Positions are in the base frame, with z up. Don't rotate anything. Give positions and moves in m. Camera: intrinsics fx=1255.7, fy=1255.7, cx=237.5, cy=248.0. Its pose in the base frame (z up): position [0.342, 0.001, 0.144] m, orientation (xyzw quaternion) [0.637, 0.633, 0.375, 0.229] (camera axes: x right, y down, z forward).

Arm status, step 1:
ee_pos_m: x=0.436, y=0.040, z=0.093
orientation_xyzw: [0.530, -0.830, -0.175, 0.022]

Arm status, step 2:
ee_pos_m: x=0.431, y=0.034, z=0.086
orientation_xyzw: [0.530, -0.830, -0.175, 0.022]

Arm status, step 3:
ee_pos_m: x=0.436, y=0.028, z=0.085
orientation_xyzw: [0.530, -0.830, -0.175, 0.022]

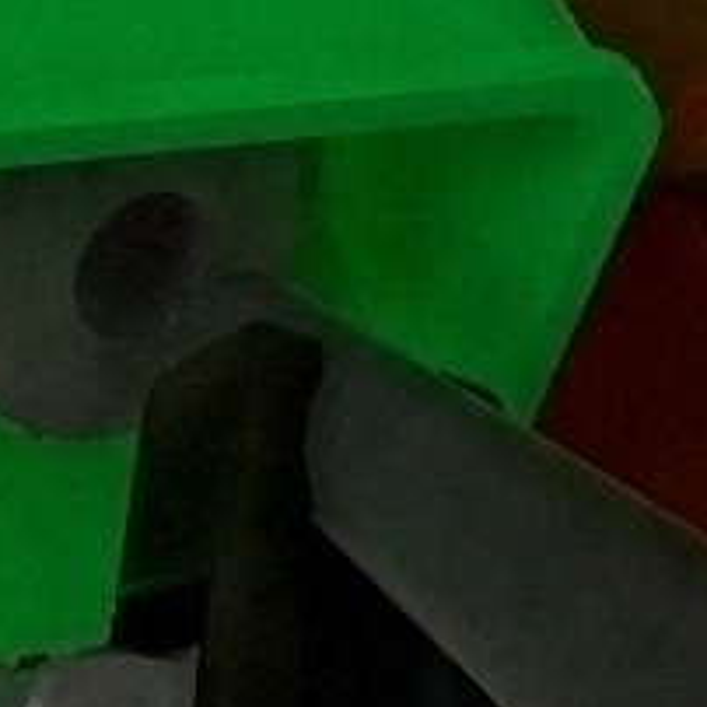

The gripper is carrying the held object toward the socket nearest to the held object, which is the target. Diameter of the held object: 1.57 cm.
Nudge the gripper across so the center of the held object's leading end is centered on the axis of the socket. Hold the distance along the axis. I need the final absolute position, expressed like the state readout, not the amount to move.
x=0.428, y=0.022, z=0.085
